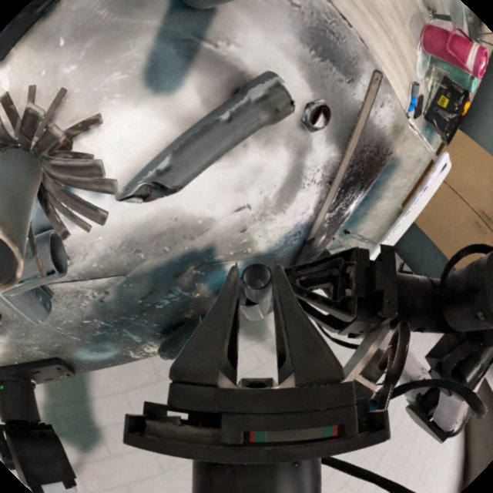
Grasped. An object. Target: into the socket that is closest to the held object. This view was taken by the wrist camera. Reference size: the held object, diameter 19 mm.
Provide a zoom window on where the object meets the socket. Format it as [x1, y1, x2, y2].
[210, 240, 310, 340]
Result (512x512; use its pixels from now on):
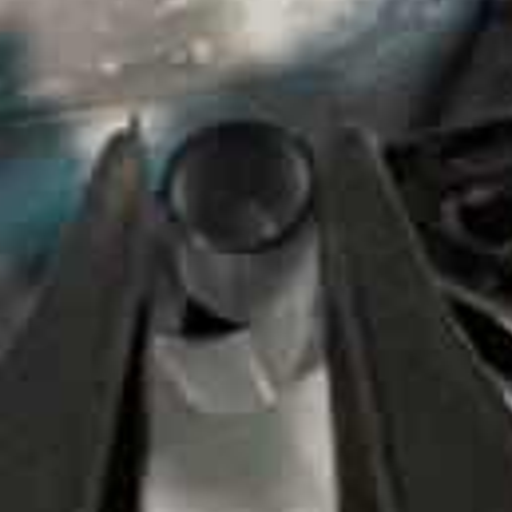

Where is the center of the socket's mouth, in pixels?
(201, 258)

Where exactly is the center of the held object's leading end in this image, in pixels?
(248, 258)

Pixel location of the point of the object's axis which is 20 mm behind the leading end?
(241, 196)

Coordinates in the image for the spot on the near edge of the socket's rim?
(227, 330)

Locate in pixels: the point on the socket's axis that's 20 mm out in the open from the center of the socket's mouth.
(179, 208)

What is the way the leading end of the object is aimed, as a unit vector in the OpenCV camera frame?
[0.09, 0.55, 0.83]

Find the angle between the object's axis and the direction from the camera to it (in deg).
23 degrees

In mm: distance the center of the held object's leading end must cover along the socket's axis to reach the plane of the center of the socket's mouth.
12.7 mm

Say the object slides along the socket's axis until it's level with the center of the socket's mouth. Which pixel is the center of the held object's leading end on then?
(257, 287)

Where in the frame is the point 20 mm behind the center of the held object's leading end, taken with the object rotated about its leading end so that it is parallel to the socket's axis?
(231, 203)

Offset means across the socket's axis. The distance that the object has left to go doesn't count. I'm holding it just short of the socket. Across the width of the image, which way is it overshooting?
To the right.

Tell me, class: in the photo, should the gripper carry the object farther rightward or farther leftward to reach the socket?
It should carry it farther leftward.

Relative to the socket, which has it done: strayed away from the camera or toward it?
toward

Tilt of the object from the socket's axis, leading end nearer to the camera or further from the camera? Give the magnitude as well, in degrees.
Nearer, 1 degree
